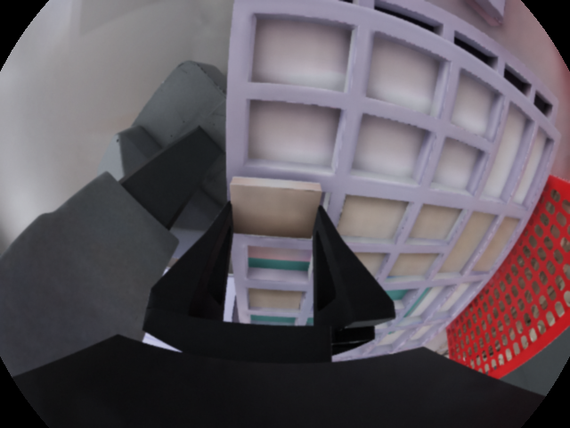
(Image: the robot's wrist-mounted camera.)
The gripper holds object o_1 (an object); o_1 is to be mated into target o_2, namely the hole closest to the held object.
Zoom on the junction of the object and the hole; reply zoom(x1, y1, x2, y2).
zoom(190, 100, 410, 320)
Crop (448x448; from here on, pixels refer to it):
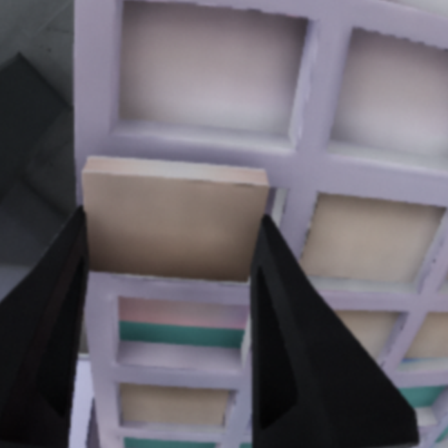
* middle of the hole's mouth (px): [194, 235]
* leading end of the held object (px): [173, 213]
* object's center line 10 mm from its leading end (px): [171, 232]
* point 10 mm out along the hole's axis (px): [194, 253]
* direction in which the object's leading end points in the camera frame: [0.00, -0.61, 0.79]
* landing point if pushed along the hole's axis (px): [173, 207]
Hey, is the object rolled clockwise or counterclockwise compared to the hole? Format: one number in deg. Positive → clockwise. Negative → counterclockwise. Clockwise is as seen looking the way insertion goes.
0
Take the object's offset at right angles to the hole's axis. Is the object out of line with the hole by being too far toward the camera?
Yes
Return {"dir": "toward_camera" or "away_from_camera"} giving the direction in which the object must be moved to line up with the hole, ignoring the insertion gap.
{"dir": "away_from_camera"}
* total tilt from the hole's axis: 4°
